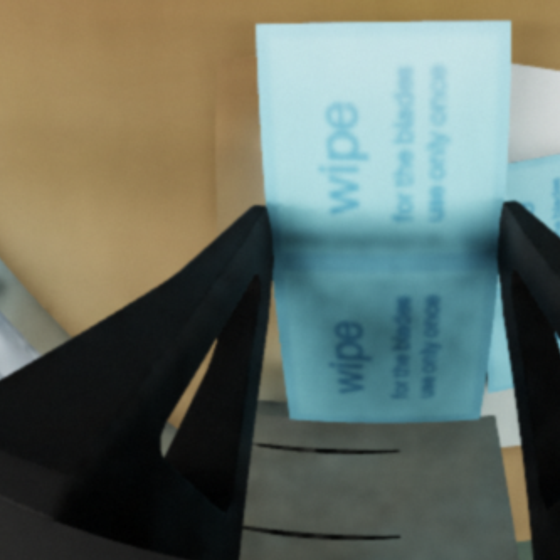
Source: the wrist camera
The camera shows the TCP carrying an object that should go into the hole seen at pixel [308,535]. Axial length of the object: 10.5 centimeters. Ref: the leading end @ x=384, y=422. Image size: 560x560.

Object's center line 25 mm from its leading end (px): x=385, y=356
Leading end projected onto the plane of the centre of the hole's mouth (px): x=385, y=470

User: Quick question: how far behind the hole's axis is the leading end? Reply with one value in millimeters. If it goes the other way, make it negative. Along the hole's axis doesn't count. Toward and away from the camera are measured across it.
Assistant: 21

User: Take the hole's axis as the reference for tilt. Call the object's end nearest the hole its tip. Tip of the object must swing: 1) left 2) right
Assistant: 2

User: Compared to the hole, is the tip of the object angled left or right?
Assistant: Left.

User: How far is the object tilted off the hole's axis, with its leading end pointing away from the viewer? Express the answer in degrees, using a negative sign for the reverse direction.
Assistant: -10

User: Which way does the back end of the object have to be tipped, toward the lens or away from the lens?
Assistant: Toward the lens

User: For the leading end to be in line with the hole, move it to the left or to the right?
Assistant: Left
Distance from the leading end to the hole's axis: 33 mm
